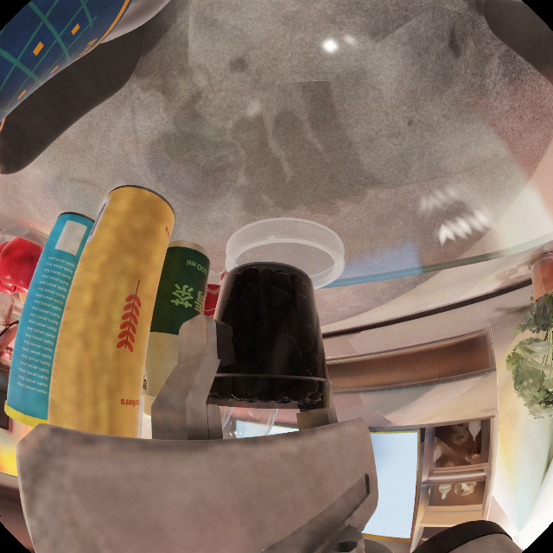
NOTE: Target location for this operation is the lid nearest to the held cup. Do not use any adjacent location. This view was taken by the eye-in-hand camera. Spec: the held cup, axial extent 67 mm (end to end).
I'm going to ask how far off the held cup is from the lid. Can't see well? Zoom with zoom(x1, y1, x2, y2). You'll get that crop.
zoom(120, 180, 410, 470)
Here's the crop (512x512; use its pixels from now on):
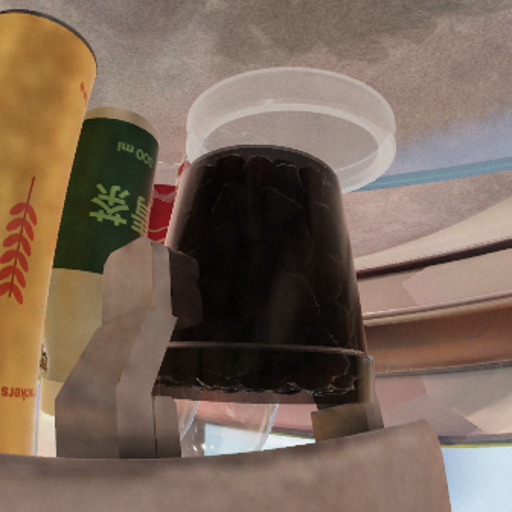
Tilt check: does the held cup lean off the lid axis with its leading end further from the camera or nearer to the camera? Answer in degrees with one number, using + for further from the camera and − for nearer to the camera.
4
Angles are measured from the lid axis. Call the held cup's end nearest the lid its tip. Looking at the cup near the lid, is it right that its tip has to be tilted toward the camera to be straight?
Yes
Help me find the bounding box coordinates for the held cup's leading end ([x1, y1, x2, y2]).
[181, 142, 340, 218]
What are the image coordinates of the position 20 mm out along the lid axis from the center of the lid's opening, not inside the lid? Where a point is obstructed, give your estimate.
[290, 218]
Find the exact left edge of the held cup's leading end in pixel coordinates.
[182, 184]
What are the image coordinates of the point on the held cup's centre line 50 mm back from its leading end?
[255, 344]
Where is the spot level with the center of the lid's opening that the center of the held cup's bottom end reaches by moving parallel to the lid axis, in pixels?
[261, 160]
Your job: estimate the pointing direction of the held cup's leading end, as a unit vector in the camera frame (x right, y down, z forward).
[0.02, -0.87, 0.50]
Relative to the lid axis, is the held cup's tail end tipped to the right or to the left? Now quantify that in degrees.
0°
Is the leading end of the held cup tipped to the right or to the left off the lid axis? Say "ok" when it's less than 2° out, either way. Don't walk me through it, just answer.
ok
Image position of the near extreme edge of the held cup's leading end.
[258, 142]
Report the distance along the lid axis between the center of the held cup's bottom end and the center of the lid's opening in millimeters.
9 mm
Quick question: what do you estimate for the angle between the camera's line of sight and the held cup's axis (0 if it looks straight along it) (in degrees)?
62°
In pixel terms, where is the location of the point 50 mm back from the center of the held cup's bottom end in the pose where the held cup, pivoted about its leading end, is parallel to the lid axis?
[254, 345]
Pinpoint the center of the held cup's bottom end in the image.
[260, 186]
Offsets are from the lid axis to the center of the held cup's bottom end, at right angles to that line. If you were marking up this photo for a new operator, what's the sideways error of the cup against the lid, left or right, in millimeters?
Left, 10 mm
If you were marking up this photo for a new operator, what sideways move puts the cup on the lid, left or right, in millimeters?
Right, 10 mm
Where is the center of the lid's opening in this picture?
[290, 161]
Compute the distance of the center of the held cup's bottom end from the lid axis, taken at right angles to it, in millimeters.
10 mm
